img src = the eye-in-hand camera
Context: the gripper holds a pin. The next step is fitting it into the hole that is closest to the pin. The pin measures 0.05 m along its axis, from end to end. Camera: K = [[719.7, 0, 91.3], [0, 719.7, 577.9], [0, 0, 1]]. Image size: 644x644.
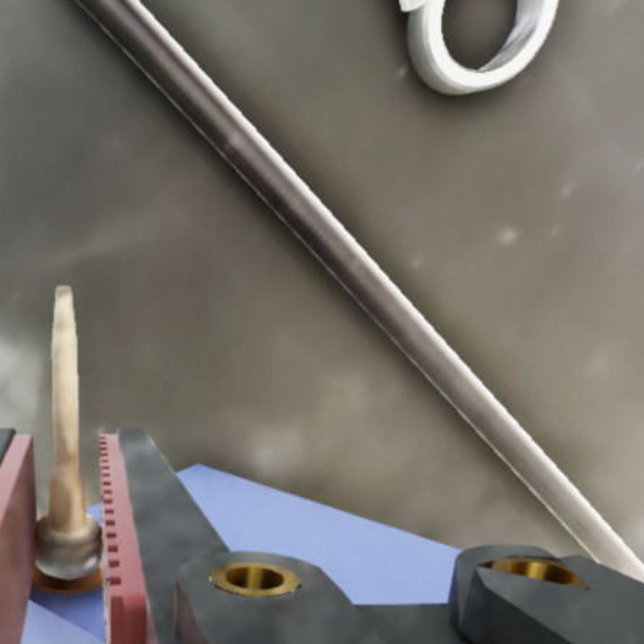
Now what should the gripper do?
Tilt the pin's back end 11° away from the camera, pivoting on its leading end. Shift the pin 5 mm away from the camera. Then guide it straight in.
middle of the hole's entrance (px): (66, 572)
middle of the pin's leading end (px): (68, 567)
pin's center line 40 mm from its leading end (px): (64, 355)
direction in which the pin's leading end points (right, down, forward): [-0.01, 0.76, 0.65]
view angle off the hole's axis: 61°
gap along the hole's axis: 4 mm
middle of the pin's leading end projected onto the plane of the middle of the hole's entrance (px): (67, 585)
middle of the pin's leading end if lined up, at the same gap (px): (66, 554)
